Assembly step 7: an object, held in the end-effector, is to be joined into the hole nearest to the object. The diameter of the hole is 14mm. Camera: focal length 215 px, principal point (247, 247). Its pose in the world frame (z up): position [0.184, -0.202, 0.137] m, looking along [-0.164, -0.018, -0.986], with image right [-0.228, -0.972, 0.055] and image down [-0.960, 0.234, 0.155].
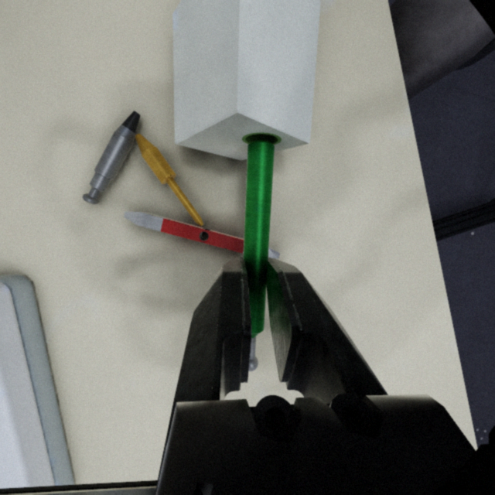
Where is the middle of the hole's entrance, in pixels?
(261, 139)
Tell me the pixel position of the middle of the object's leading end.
(261, 144)
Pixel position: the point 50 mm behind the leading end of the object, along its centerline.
(255, 254)
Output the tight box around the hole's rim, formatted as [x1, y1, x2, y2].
[245, 133, 278, 145]
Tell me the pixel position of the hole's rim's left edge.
(245, 139)
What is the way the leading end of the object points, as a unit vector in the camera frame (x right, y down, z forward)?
[0.04, -0.99, -0.14]
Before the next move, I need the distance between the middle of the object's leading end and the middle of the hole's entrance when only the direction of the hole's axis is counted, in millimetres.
1.0 mm
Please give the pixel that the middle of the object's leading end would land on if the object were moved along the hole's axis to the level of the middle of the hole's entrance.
(261, 141)
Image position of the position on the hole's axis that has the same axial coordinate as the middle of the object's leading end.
(261, 142)
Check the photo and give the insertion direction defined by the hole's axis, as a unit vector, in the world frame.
[0.96, -0.26, 0.00]
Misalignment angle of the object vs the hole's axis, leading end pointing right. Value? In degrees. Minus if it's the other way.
0
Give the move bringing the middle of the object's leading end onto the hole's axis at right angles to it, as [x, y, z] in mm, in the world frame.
[0.0, 0.2, 2.6]
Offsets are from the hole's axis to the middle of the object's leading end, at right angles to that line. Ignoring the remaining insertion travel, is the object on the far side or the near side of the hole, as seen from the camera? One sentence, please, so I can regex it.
It is on the far side.
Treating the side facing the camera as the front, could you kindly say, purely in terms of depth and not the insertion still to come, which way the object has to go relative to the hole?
Toward the front
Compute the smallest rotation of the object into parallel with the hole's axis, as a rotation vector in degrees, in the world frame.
[0, -1, 0]
